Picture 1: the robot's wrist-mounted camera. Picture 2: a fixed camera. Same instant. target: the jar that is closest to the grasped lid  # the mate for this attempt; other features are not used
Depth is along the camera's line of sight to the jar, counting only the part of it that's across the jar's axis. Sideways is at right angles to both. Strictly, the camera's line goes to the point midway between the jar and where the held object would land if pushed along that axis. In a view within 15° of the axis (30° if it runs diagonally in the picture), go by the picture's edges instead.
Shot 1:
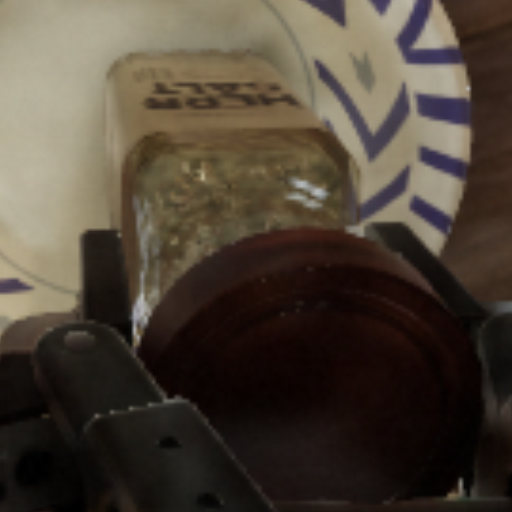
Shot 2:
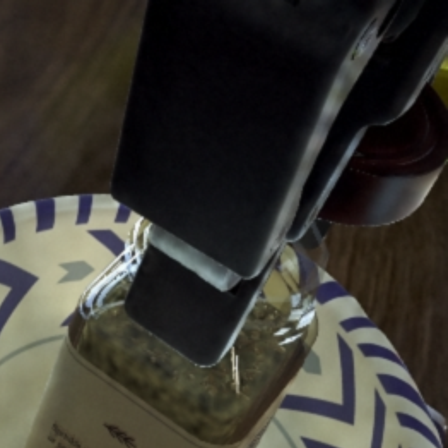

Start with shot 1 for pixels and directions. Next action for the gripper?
Shift the grasped lid 5.9 mm farther from the camera. Then slide it straight on.

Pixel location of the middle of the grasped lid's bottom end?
(290, 370)

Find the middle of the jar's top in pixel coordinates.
(268, 315)

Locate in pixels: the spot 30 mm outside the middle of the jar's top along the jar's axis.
(317, 421)

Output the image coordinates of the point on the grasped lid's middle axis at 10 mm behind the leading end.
(309, 411)

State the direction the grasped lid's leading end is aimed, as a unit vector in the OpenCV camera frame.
[0.03, -0.32, 0.95]

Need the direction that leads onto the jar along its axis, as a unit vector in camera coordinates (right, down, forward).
[0.02, -0.33, 0.95]

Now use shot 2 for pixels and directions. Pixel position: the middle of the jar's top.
(240, 233)

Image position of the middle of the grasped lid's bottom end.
(317, 145)

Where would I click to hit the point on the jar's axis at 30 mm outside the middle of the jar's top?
(296, 118)

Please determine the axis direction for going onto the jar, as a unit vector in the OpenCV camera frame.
[-0.23, 0.68, 0.70]

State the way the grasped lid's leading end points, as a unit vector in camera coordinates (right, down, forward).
[-0.24, 0.68, 0.69]

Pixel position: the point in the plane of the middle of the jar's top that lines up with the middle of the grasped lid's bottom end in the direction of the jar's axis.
(268, 241)

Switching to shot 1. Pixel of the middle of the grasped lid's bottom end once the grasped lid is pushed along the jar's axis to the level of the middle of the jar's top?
(252, 287)
